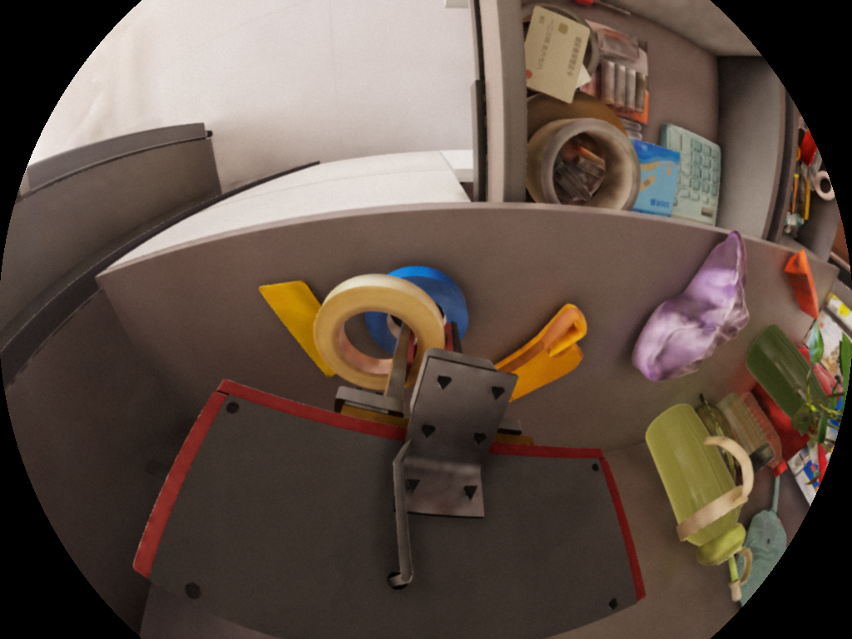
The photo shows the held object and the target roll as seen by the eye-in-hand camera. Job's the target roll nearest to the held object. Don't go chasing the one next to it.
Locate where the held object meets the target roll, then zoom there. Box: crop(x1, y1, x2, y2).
crop(250, 200, 500, 450)
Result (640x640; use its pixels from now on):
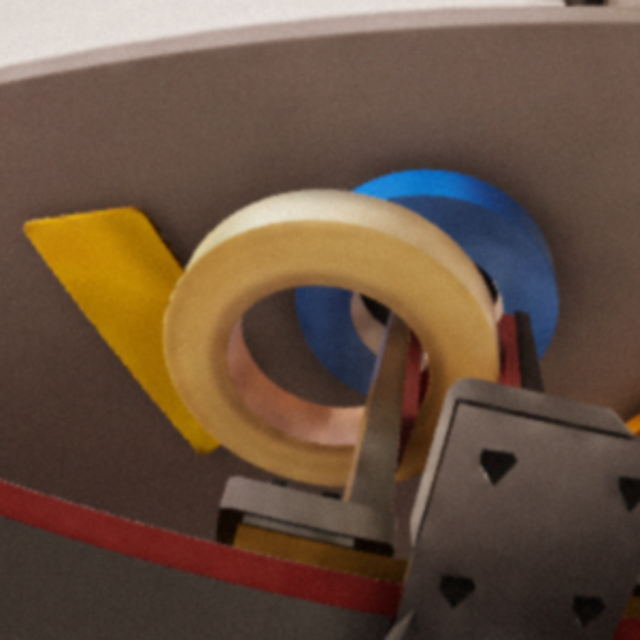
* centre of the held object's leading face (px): [335, 335]
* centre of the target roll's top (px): [426, 313]
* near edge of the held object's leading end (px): [350, 190]
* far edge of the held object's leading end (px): [325, 447]
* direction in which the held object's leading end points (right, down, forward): [0.02, -0.57, 0.82]
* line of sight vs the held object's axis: 38°
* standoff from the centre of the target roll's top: 31.3 mm
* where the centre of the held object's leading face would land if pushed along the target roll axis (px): [352, 262]
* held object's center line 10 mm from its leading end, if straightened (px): [328, 363]

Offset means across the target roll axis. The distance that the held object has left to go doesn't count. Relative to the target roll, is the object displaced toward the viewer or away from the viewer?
Toward the viewer

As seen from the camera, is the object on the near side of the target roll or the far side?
near

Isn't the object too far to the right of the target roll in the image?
No
